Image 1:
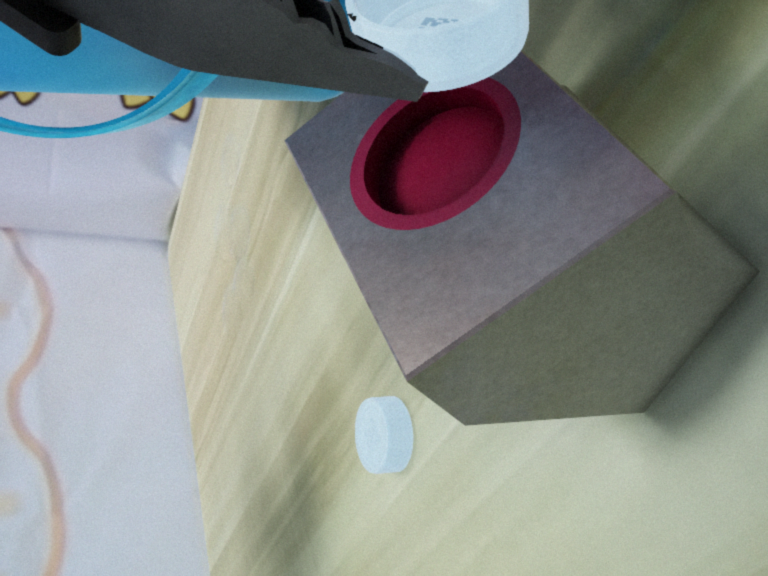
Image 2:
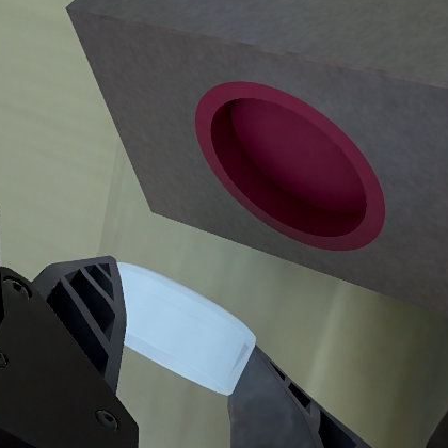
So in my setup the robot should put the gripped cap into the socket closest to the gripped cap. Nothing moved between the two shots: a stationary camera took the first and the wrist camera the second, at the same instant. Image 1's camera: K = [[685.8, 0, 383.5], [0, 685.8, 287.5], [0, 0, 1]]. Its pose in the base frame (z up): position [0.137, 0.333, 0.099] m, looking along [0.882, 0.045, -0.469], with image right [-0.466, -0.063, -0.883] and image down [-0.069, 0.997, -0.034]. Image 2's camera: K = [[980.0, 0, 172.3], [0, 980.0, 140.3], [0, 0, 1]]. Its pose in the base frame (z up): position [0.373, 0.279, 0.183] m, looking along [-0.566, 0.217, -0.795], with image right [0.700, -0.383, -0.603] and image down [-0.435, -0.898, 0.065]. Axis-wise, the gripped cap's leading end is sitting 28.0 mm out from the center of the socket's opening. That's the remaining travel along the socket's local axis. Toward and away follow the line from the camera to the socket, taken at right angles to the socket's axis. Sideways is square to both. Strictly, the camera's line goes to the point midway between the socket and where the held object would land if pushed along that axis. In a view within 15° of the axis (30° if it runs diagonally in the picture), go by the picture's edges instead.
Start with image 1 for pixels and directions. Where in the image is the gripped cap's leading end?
(443, 43)
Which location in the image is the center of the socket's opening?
(430, 148)
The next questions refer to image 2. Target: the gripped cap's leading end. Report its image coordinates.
(185, 299)
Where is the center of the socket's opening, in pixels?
(285, 169)
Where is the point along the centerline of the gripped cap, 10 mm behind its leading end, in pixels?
(162, 344)
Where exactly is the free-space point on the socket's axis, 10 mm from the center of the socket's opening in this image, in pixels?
(257, 203)
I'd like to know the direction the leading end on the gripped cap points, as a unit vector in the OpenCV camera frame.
[0.47, -0.84, 0.27]
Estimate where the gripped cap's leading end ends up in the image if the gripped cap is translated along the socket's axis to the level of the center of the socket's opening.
(262, 205)
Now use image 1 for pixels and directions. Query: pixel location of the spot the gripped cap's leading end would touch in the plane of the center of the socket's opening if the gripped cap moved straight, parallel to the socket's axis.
(496, 134)
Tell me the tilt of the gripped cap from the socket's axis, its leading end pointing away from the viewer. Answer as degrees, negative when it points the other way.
-1
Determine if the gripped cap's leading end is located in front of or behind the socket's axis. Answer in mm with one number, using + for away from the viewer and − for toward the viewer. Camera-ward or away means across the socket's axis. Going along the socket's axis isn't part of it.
-8.3
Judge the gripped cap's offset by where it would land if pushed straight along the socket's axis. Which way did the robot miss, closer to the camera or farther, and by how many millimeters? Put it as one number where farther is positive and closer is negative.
-8.3 mm
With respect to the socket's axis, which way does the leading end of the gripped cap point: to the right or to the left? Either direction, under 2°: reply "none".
left
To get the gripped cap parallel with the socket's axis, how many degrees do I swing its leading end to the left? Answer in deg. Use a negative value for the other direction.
-19
